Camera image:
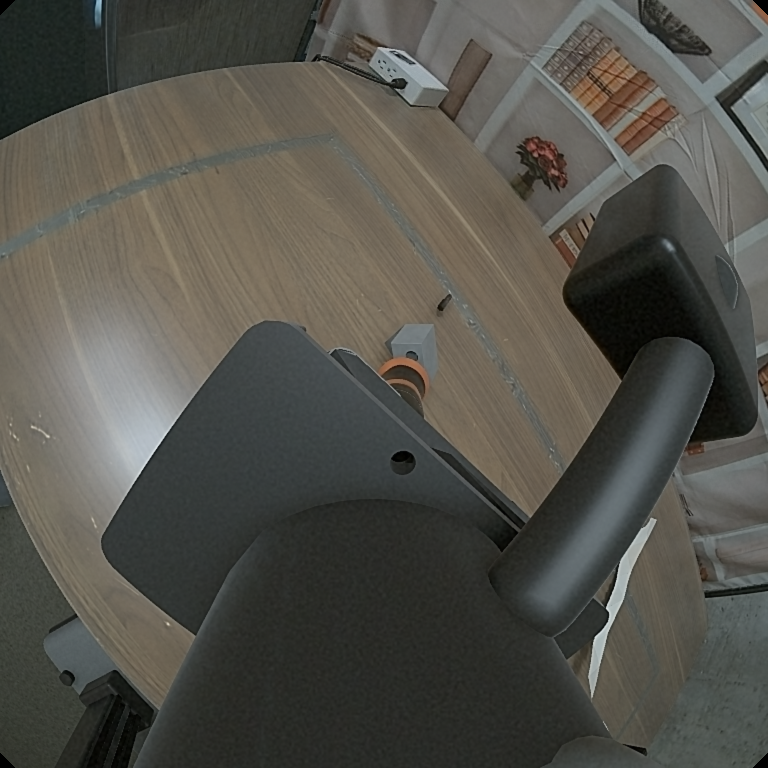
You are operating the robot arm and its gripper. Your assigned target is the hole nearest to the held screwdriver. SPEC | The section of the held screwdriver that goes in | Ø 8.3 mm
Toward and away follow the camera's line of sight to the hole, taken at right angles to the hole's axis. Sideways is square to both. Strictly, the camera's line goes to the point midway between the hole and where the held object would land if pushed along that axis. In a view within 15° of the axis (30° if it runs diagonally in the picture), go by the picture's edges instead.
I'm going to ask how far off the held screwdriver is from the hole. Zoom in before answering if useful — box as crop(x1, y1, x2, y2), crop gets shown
crop(360, 310, 460, 410)
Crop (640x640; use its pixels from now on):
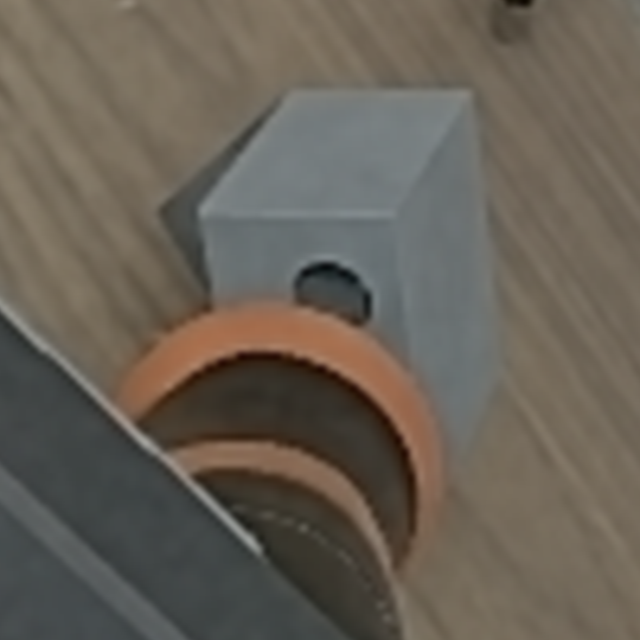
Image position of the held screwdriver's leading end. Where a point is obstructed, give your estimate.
(330, 303)
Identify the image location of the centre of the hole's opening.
(331, 299)
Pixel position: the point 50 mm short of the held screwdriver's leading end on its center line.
(273, 462)
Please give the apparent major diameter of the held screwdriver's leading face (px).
72 px
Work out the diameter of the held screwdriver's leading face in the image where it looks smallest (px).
67 px
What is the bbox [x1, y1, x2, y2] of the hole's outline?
[292, 262, 371, 336]
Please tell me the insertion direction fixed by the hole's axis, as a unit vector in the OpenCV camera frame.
[0.36, -0.53, 0.77]
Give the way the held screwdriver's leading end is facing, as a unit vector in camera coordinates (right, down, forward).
[0.18, -0.37, 0.91]
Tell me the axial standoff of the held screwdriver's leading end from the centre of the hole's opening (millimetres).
1.1 mm
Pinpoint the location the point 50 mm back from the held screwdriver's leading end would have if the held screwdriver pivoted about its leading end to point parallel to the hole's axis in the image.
(179, 544)
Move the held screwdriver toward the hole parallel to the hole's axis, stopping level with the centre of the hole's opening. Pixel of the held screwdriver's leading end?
(333, 299)
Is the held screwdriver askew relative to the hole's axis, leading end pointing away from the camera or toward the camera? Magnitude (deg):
Away, 16°
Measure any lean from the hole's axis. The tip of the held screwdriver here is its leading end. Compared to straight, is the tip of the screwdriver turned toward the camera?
No
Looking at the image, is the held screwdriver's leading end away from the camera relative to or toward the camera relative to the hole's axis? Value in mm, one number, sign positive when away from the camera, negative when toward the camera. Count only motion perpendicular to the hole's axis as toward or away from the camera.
-0.1
